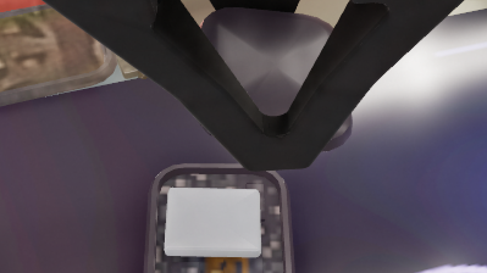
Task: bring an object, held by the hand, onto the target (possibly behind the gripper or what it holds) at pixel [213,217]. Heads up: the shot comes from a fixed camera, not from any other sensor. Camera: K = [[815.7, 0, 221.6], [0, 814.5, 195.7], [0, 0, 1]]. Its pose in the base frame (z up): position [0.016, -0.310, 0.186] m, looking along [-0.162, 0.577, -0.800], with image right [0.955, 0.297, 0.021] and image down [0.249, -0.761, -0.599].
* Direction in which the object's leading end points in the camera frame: [-0.13, 0.59, 0.80]

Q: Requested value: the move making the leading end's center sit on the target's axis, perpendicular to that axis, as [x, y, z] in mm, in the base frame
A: [-7.8, -18.7, 0.0]

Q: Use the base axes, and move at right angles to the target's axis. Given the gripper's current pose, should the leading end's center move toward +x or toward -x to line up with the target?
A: -x
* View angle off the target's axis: 35°
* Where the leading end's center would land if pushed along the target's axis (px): [262, 170]

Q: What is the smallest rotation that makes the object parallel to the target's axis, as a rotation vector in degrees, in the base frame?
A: [2, -6, 0]
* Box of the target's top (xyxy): [163, 185, 261, 252]
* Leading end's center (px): [271, 80]

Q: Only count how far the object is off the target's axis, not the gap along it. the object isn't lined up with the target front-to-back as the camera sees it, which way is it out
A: back, away from the camera

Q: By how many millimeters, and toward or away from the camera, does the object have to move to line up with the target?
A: 16.3 mm toward the camera.
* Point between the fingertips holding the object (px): [267, 92]

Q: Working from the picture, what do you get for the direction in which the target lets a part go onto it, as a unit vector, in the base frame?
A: [0.00, 0.00, -1.00]

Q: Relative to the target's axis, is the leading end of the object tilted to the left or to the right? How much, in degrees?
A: 6° left

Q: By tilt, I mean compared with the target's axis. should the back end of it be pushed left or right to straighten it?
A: left
